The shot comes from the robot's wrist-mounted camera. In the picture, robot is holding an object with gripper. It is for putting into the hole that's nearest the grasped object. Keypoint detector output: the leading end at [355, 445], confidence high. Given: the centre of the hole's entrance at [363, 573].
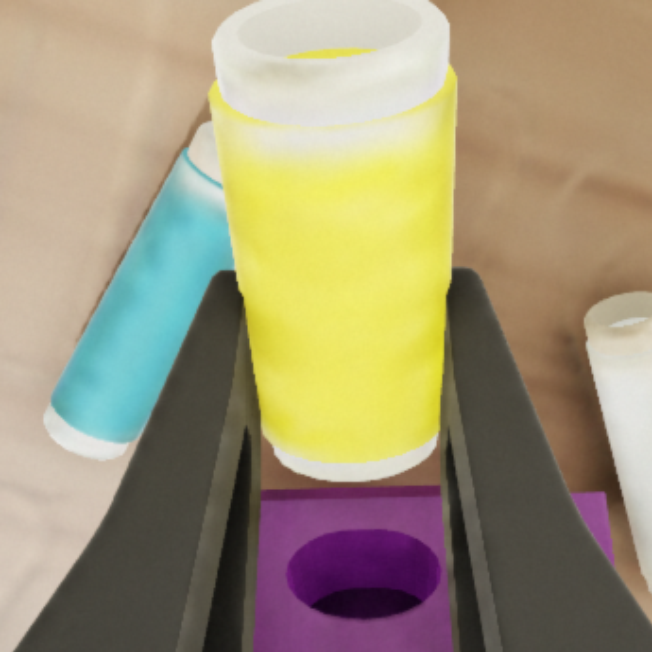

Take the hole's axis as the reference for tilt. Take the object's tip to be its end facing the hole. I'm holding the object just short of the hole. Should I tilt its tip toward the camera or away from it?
Away from the camera.
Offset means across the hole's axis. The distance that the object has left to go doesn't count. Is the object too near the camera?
No
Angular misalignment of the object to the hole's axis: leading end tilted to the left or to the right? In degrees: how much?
0 deg
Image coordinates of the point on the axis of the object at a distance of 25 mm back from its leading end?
[343, 297]
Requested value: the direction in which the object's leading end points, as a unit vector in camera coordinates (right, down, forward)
[0.01, 0.63, 0.77]
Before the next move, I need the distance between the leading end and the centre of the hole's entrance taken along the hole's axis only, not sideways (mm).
32.9 mm
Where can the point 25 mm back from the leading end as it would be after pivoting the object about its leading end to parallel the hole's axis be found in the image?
[345, 327]
